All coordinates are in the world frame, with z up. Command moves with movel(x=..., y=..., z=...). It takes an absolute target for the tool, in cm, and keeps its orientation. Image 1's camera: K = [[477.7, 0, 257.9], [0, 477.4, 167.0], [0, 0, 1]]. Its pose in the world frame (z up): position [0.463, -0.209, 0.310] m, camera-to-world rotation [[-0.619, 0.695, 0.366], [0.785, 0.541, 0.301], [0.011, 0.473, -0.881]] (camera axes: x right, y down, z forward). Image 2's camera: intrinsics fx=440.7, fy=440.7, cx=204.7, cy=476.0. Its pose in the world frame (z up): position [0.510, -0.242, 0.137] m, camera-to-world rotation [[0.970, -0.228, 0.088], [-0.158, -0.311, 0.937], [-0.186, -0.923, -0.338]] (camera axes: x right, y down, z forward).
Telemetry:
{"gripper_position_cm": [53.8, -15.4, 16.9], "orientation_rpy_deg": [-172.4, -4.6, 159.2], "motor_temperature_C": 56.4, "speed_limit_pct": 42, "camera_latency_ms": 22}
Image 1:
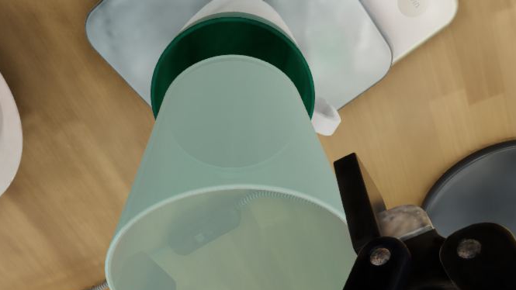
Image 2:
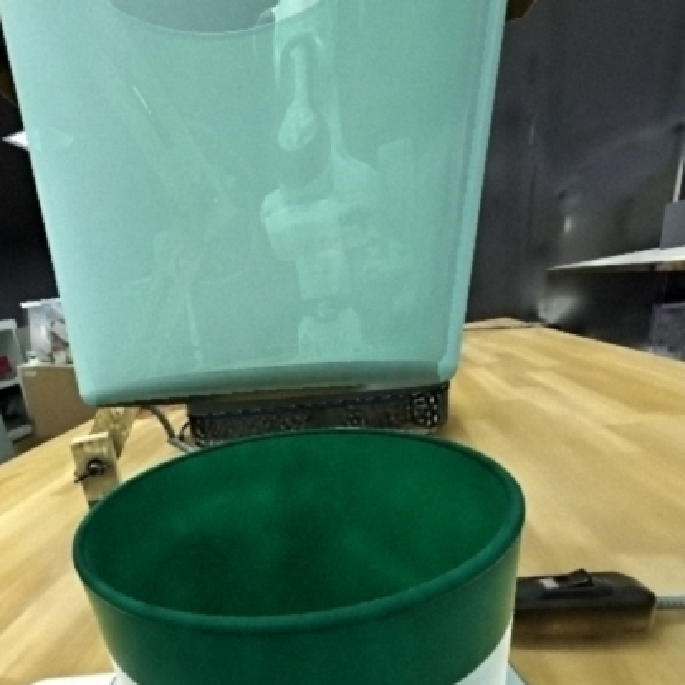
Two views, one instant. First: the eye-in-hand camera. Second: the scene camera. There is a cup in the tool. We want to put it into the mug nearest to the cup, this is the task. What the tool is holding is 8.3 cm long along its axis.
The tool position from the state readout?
[53.8, -15.4, 16.9]

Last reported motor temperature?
56.4 C
